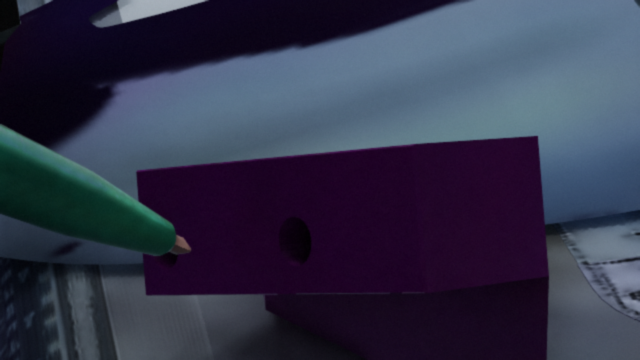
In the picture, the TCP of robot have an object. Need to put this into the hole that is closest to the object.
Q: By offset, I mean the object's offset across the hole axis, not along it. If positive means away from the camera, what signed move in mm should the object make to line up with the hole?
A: +2.8 mm

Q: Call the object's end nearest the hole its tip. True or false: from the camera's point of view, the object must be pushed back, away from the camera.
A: True

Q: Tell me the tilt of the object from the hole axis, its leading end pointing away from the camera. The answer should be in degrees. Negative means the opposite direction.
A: 12

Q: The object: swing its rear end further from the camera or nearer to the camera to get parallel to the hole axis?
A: Further

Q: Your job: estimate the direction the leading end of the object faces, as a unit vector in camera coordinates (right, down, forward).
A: [0.60, 0.30, 0.74]

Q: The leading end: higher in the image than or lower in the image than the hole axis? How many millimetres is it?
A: 0.6 mm higher

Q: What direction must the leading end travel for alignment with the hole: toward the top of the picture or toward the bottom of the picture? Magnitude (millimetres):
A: 0.6 mm down

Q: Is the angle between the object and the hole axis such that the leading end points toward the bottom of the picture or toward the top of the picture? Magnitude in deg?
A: 20 degrees down

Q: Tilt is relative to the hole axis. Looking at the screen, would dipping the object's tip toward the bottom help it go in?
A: No

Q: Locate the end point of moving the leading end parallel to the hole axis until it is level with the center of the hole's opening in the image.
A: (302,238)

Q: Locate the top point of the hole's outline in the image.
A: (292,216)

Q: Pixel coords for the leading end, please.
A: (189,250)

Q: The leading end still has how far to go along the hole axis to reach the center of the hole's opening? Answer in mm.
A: 32.9 mm

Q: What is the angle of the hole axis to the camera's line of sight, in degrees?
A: 50

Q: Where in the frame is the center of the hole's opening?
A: (294,241)
